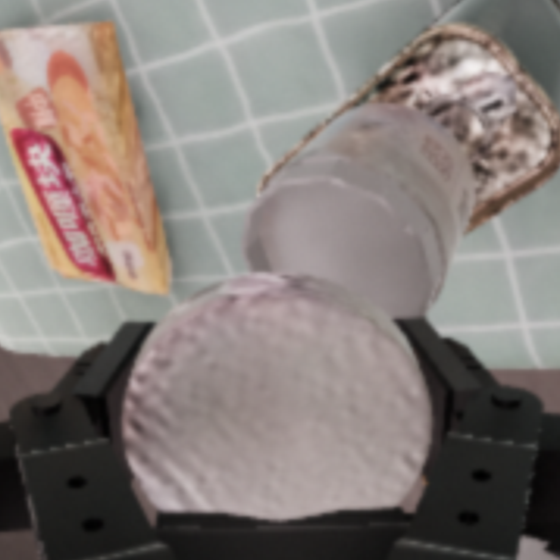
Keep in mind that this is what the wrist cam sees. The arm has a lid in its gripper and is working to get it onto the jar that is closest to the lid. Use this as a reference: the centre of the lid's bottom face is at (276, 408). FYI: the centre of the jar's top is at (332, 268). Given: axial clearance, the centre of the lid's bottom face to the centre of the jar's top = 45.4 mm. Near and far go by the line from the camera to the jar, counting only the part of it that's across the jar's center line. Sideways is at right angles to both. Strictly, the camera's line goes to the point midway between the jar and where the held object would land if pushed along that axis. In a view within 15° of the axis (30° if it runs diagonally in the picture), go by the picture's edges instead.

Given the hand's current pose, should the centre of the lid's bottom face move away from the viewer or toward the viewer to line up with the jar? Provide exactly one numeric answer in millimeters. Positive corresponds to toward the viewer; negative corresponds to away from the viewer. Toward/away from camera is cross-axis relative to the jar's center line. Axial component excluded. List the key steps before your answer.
Leading end at (276, 408), jar at (332, 268)
Gap along the axis ≈ 45.4 mm
Pushed straight on, it lands at (362, 274)
Its miss has a component of 11.8 px toward the viewer
Scale that way ≈ 3.28 px/mm
Offset = 11.8 / 3.28 = 3.6 mm
Answer: -3.6

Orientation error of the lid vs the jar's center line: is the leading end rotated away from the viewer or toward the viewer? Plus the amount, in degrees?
away, 27°

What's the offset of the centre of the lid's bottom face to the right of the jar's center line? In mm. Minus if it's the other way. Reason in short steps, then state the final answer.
Leading end at (276, 408), jar at (332, 268)
Gap along the axis ≈ 45.4 mm
Pushed straight on, it lands at (362, 274)
Its miss has a component of 27.8 px to the right
Scale that way ≈ 4.34 px/mm
Offset = 27.8 / 4.34 = 6.4 mm
Answer: 6.4

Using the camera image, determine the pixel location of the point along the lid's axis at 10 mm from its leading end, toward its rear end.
(277, 438)

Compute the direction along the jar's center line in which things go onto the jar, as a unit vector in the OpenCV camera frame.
[0.41, -0.53, 0.74]

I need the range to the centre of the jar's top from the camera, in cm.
17.2 cm

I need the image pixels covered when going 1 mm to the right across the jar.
4.3

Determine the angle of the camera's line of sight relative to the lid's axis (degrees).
31°

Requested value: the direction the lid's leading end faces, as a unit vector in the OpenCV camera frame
[-0.04, -0.33, 0.94]

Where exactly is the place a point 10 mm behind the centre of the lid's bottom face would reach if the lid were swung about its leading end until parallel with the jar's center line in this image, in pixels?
(252, 446)

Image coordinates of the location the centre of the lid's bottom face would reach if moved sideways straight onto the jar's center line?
(241, 399)

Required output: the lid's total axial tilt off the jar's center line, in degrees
31°
